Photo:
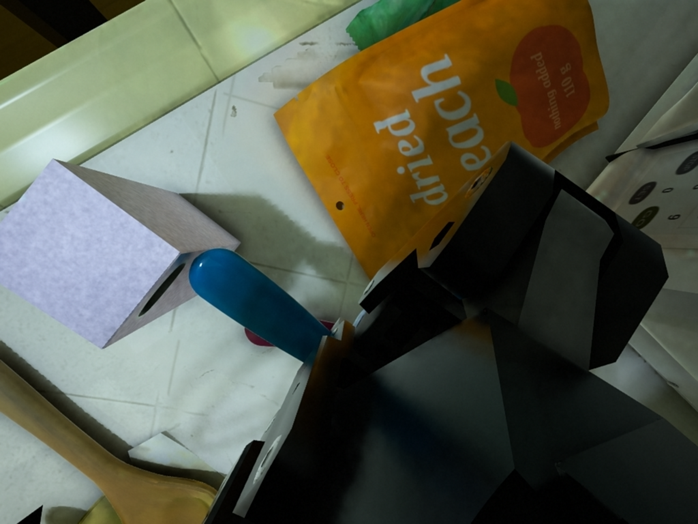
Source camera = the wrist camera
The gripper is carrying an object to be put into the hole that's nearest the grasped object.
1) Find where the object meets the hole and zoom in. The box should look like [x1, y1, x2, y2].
[60, 160, 300, 400]
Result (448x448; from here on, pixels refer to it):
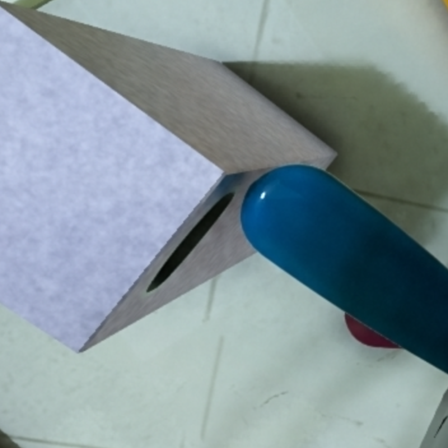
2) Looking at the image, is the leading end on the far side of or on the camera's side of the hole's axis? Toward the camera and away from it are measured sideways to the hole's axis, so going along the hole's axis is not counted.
Camera's side
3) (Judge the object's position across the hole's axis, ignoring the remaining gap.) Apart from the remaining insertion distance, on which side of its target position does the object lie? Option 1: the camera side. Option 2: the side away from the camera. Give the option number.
1
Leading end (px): (253, 184)
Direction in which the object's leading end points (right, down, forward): [-0.76, -0.63, -0.18]
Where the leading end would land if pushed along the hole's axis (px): (243, 176)
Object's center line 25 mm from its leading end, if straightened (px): (349, 255)
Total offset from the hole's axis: 18 mm
